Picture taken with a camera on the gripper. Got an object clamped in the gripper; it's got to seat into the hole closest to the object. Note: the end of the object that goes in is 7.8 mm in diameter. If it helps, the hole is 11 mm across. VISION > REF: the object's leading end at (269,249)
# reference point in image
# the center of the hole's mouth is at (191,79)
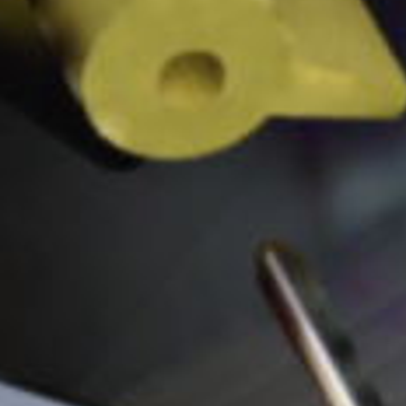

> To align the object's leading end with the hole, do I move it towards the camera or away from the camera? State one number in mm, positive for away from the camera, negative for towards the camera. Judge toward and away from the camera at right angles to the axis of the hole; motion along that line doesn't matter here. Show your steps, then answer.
Leading end at (269,249), hole at (191,79)
Gap along the axis ≈ 31.6 mm
Pushed straight in, it lands at (184,87)
Its miss has a component of 4.2 px away from the camera
Scale that way ≈ 4.92 px/mm
Offset = 4.2 / 4.92 = 0.9 mm
Final answer: -0.9
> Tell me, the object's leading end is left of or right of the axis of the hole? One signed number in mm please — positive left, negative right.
1.5
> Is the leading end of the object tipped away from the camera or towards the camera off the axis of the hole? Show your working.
If it were straight, the object would be seen about 57° from end-on
It's seen about 49° from end-on
Its tail end leans 57 - 49 = 8° towards the camera, so its leading end points away from the camera
Final answer: away
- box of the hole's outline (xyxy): [156, 50, 225, 107]
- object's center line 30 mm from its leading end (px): (350,400)
